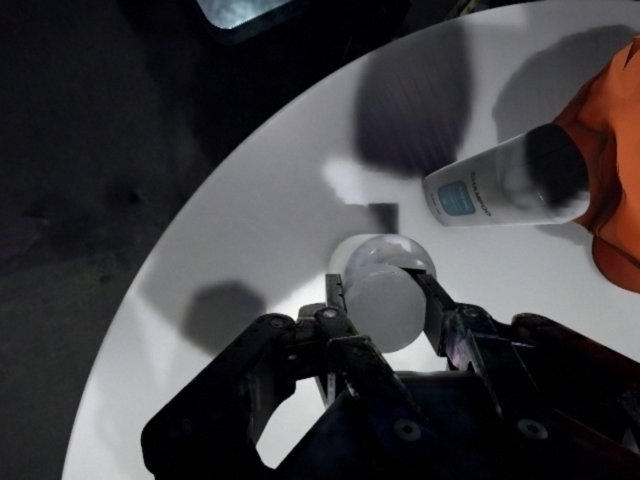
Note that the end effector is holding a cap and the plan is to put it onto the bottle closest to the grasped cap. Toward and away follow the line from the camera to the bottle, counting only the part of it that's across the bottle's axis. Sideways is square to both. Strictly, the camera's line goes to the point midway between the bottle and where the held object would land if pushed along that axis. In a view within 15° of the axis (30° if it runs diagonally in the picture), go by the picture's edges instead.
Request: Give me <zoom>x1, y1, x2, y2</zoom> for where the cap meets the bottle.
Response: <zoom>300, 190, 490, 380</zoom>
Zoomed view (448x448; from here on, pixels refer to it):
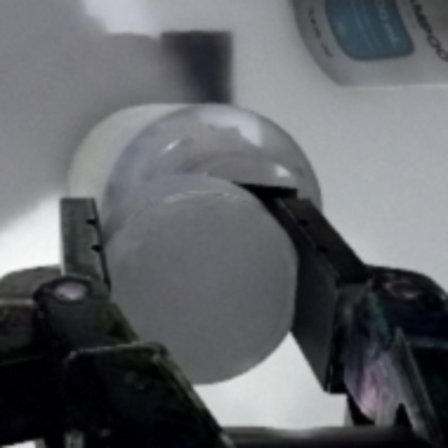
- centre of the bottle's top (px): [247, 232]
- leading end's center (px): [182, 257]
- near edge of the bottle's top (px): [183, 197]
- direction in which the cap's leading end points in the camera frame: [-0.02, -0.23, 0.97]
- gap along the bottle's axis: 6.7 mm
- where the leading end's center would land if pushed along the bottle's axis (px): [174, 251]
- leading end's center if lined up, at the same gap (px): [258, 237]
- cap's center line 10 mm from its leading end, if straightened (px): [196, 267]
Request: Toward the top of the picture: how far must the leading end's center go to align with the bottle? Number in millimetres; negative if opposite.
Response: 11.4
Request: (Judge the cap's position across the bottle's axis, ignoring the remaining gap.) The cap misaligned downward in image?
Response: Yes
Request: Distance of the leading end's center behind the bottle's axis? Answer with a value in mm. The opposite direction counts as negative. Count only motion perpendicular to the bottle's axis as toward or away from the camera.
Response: -12.3
